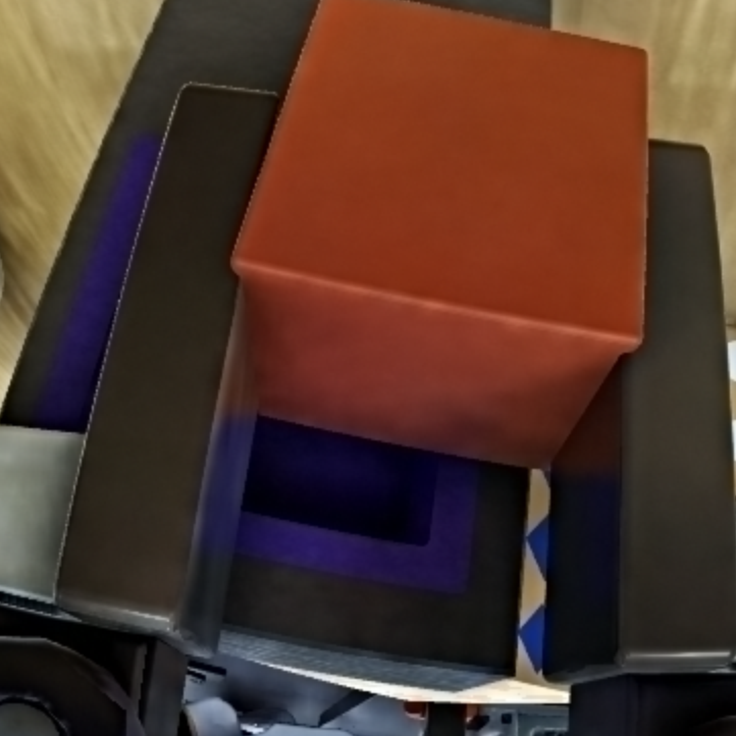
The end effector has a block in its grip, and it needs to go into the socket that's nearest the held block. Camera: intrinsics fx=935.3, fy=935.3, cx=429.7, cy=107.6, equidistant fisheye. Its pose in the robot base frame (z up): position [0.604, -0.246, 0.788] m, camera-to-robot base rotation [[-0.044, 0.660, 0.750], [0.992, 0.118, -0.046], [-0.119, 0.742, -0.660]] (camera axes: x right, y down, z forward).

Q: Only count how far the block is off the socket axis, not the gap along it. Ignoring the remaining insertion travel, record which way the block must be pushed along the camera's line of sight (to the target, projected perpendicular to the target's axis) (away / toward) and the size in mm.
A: Toward, 7.5 mm
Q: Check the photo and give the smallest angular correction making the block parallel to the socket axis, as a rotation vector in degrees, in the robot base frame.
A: [0, -1, -8]
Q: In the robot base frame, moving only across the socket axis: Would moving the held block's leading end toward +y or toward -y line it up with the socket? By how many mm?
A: 11.4 mm -y
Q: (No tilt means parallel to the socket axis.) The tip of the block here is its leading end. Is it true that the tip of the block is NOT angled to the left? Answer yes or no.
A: yes
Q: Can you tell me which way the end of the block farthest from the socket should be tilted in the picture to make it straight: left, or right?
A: Right
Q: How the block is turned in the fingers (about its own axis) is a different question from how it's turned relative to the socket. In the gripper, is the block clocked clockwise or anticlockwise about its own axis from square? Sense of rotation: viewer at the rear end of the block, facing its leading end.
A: clockwise
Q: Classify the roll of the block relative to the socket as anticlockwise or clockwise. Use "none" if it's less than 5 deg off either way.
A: none
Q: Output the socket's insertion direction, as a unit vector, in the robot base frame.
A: [0.98, -0.21, 0.00]
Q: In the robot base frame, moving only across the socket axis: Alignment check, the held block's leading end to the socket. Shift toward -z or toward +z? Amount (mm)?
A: 5.4 mm +z
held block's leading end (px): (425, 315)
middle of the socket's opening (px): (281, 349)
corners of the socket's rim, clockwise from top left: (161, 171), (463, 246), (428, 547), (65, 464)
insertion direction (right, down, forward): [-0.25, 0.62, 0.74]
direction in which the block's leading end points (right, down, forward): [-0.11, 0.64, 0.76]
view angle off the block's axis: 28 deg
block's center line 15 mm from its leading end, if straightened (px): (473, 227)
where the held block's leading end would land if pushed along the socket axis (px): (418, 326)
